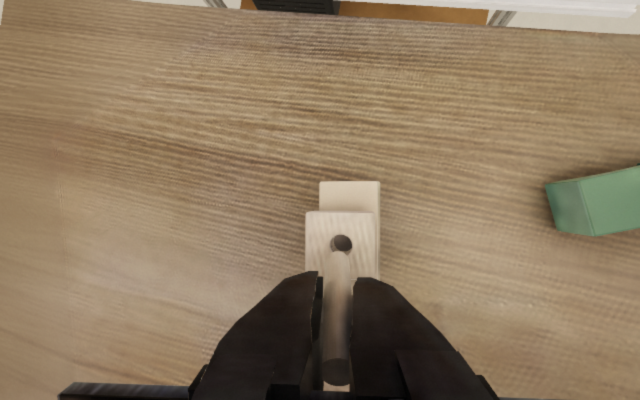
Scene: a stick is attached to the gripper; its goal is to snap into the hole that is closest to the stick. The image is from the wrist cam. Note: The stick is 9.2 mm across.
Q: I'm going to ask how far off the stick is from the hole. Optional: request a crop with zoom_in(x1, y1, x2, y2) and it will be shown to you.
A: zoom_in(290, 210, 410, 330)
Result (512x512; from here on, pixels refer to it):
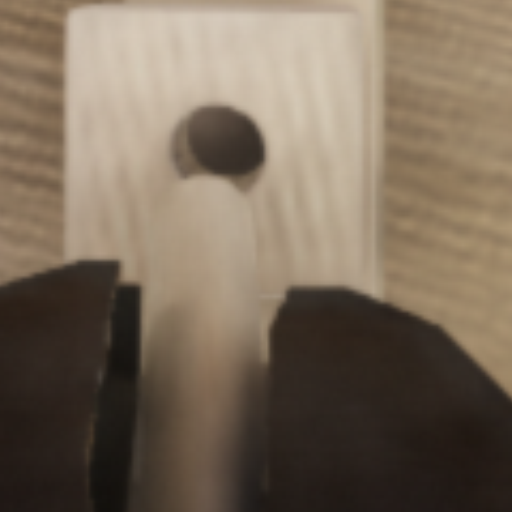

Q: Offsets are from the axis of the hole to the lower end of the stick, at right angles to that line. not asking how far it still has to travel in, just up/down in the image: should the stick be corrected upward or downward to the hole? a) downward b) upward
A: b

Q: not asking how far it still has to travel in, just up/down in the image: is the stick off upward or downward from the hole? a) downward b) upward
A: a

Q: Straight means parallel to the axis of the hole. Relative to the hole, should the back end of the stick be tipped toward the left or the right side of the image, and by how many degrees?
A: Toward the left side, 6 degrees

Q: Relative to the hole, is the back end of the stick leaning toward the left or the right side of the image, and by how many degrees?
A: Toward the right side, 6 degrees

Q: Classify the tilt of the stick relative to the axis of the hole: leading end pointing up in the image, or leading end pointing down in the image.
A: Up
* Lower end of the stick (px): (202, 217)
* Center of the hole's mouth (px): (216, 152)
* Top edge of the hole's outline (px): (216, 104)
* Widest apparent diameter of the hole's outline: 97 px
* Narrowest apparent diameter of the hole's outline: 93 px
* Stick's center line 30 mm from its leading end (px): (204, 457)
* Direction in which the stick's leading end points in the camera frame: [0.06, -0.35, 0.94]
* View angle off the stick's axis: 33 degrees
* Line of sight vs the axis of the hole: 11 degrees
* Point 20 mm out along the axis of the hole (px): (192, 190)

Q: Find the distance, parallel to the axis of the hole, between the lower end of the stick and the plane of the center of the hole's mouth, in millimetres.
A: Hard to tell from nearly end-on: roughly 6 to 19 mm. A side view would help.
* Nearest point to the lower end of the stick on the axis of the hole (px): (206, 169)
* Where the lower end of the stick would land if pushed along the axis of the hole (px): (213, 196)
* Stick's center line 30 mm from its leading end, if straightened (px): (152, 310)
